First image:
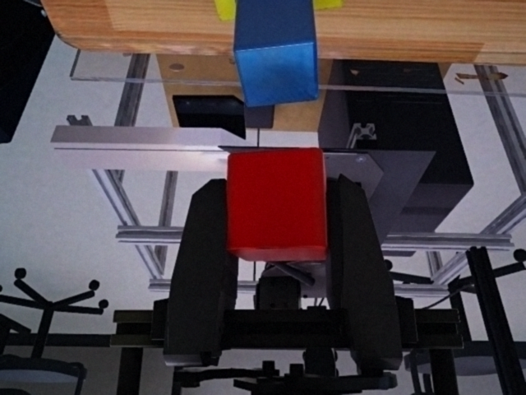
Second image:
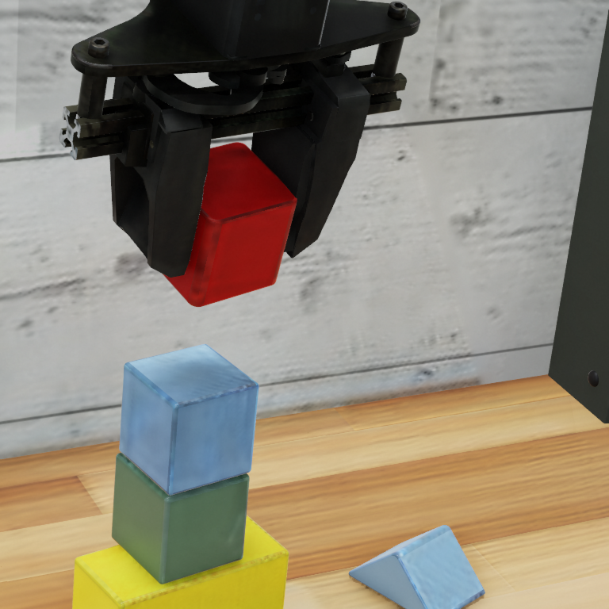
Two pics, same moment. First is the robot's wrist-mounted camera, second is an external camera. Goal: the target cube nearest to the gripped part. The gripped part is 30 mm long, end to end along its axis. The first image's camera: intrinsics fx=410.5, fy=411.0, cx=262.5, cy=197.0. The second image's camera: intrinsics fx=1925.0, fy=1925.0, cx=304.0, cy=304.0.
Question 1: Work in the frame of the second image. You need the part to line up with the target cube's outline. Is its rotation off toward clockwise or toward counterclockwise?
It's off toward counterclockwise.
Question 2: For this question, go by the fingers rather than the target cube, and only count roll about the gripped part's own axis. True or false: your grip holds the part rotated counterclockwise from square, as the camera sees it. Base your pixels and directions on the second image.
True
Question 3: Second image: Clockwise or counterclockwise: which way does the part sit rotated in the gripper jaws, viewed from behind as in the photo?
Counterclockwise
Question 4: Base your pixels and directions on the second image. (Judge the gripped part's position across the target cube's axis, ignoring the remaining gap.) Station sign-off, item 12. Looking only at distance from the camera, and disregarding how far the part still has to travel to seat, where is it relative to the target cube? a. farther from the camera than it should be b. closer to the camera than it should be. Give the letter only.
b
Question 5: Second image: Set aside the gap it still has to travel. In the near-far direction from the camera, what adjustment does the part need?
Move it farther from the camera.
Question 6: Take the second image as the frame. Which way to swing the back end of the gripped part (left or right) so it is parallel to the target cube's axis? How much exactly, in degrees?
7° left
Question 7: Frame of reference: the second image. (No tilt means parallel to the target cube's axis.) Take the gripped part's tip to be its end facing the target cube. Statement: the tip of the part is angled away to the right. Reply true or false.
false
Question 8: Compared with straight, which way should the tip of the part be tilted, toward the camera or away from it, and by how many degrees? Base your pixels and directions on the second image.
Toward the camera, 13°
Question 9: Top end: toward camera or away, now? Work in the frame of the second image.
toward
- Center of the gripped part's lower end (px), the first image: (279,165)
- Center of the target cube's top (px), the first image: (278,77)
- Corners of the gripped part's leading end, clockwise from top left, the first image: (225,152), (322,145), (326,176), (246,181)
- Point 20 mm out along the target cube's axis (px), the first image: (279,119)
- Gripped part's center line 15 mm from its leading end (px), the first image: (280,209)
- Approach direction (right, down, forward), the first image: [0.01, -0.86, 0.51]
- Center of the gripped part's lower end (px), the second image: (208,265)
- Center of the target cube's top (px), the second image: (191,372)
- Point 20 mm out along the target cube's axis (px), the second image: (196,310)
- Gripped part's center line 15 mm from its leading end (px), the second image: (218,223)
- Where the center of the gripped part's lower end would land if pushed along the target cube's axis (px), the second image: (199,380)
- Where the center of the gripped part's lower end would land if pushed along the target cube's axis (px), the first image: (278,87)
